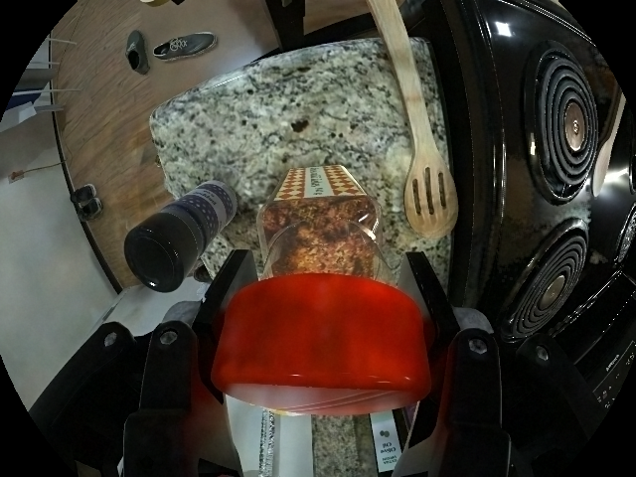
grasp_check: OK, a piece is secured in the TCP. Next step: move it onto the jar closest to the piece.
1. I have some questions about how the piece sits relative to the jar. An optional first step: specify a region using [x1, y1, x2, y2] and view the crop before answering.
[140, 180, 430, 470]
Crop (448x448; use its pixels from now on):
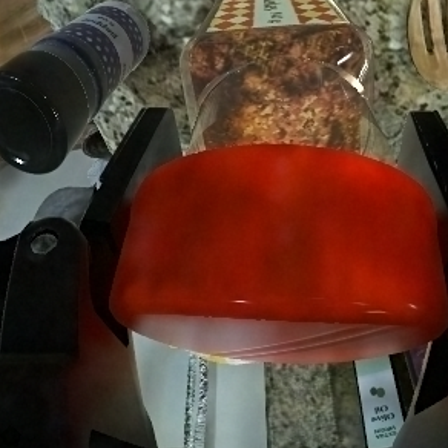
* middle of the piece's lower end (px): (282,236)
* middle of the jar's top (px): (290,197)
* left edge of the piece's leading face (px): (144,227)
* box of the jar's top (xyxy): [179, 98, 397, 262]
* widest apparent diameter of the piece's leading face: 299 px
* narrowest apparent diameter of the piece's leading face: 141 px
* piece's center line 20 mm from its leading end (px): (277,338)
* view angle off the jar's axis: 43.4°
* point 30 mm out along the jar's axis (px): (303,312)
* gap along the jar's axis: 14.9 mm
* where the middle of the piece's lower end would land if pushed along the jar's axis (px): (278,186)
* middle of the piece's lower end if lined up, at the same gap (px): (295,247)
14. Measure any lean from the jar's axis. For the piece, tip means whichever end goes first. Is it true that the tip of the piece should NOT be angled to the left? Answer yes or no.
no
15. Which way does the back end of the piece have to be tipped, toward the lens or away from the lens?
Toward the lens
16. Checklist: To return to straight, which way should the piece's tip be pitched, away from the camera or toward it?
The tip should be pitched 14.5° away from the camera.
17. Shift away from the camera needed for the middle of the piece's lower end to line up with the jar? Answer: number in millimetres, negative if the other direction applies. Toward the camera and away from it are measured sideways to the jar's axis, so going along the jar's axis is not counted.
3.7
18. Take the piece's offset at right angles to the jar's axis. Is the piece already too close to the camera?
Yes
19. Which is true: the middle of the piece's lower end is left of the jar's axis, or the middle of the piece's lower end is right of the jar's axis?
left
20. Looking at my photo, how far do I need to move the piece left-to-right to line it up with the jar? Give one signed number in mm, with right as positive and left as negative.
+2.3 mm
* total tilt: 16.0°
